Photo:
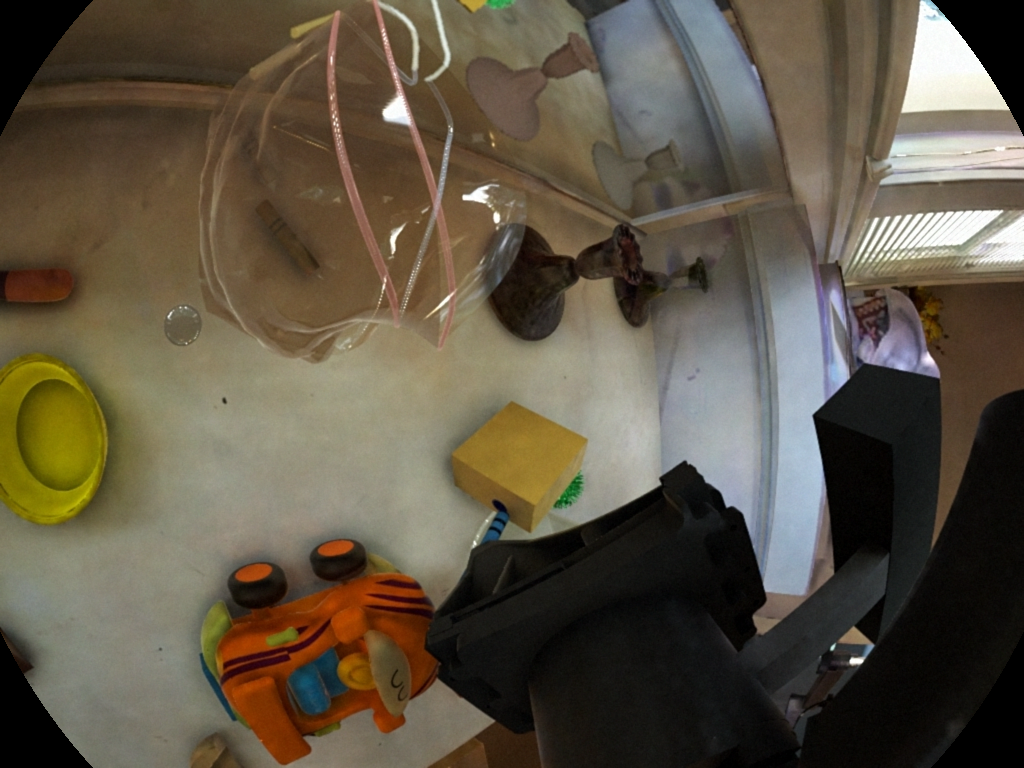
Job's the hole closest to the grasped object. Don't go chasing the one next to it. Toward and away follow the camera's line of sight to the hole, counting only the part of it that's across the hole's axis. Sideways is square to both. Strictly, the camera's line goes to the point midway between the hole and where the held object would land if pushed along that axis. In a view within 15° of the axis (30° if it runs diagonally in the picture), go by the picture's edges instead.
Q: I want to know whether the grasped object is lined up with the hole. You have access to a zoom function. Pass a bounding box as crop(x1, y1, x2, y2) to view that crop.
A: crop(450, 470, 550, 570)
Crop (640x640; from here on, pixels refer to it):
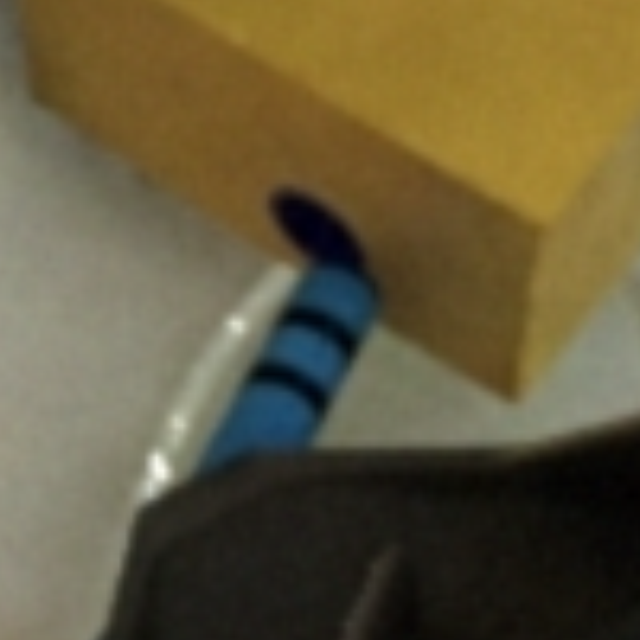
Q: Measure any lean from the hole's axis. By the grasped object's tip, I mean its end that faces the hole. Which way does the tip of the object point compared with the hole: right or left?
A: Left
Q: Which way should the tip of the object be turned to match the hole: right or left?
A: Right
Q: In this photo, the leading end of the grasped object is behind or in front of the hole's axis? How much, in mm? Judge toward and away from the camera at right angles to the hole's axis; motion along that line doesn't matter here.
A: 1 mm behind
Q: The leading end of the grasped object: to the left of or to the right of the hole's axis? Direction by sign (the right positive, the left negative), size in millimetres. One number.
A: 5
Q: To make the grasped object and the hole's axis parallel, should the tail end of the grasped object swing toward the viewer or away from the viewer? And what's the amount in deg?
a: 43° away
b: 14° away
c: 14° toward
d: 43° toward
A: b
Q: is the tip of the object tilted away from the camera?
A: yes
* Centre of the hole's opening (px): (317, 232)
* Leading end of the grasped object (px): (344, 284)
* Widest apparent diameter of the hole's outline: 96 px
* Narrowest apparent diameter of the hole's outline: 43 px
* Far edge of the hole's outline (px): (303, 248)
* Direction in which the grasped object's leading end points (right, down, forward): [0.34, -0.44, 0.83]
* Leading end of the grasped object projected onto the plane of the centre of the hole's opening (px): (354, 274)
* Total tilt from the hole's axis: 17°
